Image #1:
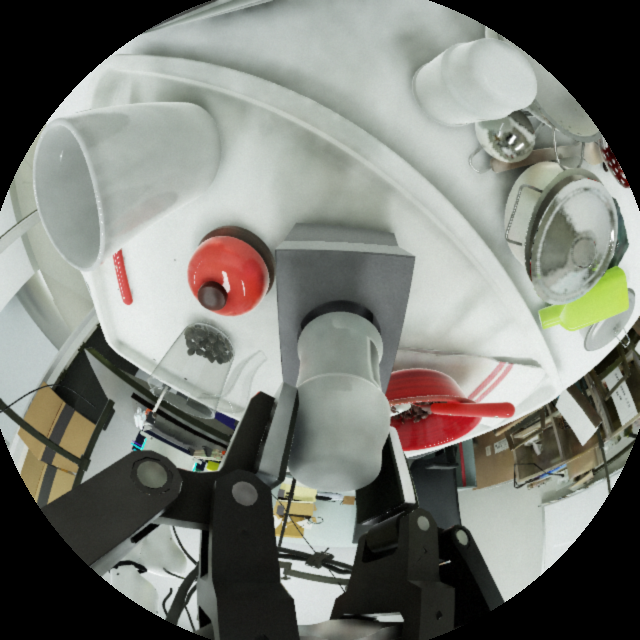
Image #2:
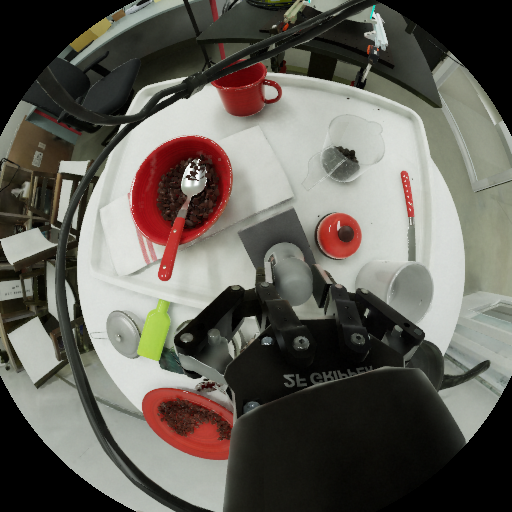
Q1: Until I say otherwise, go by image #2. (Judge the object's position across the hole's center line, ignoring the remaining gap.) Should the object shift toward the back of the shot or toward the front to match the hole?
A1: Toward the back

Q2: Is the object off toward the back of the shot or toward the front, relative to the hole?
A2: Toward the front

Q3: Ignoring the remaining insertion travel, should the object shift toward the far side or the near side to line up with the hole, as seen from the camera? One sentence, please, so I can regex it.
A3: It should shift toward the far side.

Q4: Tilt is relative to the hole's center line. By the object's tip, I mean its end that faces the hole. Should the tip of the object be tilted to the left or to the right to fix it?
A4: The tip should be tilted to the right.

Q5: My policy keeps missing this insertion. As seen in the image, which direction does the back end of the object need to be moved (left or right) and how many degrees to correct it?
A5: Left, 6 degrees
